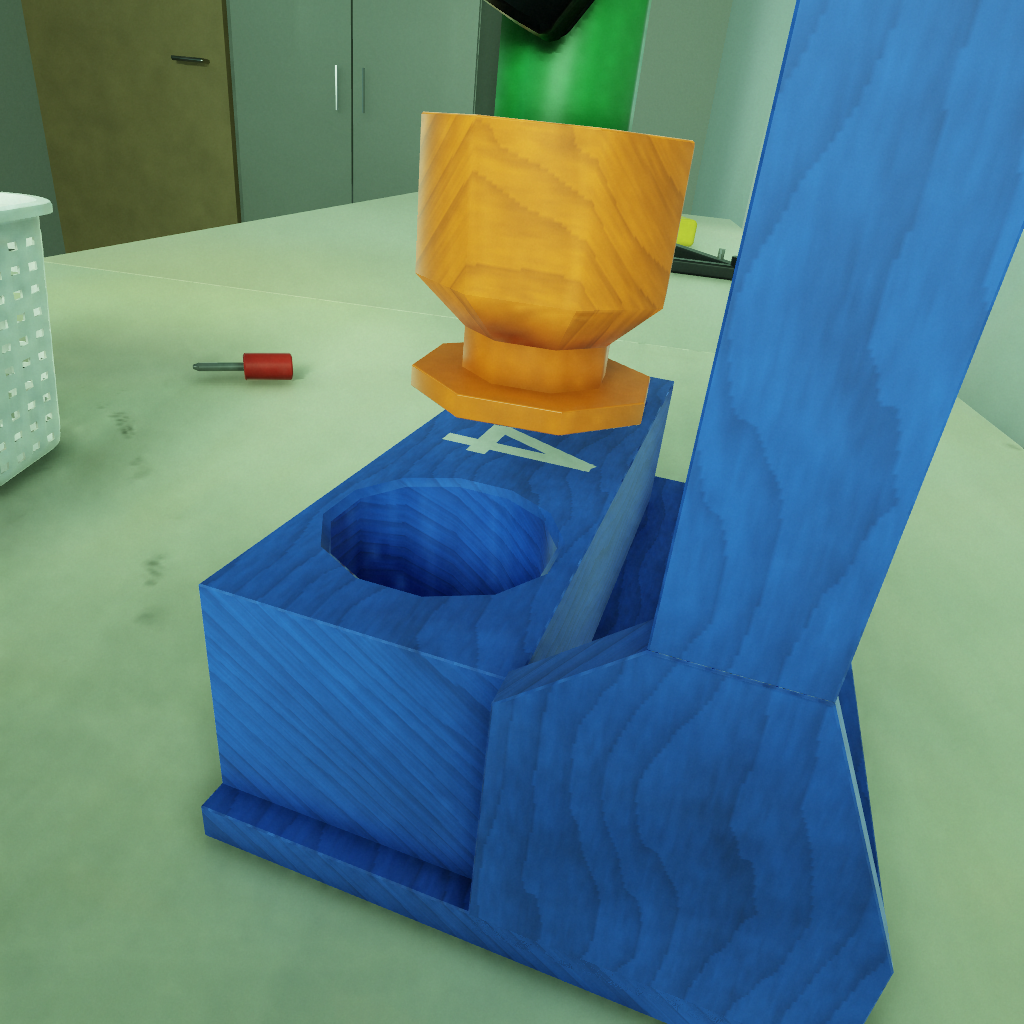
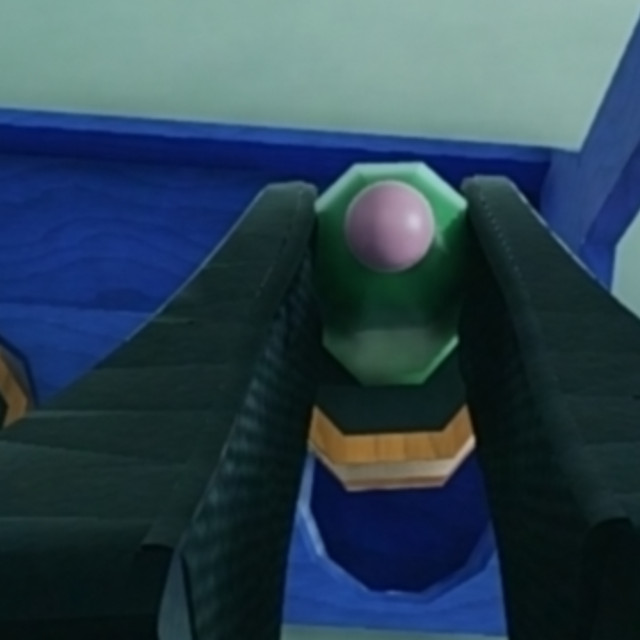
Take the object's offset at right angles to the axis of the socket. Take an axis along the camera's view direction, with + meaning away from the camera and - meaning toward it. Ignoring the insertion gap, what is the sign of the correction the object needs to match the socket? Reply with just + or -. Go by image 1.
+
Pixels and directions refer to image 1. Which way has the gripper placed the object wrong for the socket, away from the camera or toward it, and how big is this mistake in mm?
Toward the camera, 1 mm.
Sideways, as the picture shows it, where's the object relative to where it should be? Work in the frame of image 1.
Too far right
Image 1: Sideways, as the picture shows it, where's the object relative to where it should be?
Too far right
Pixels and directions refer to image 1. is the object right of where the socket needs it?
yes
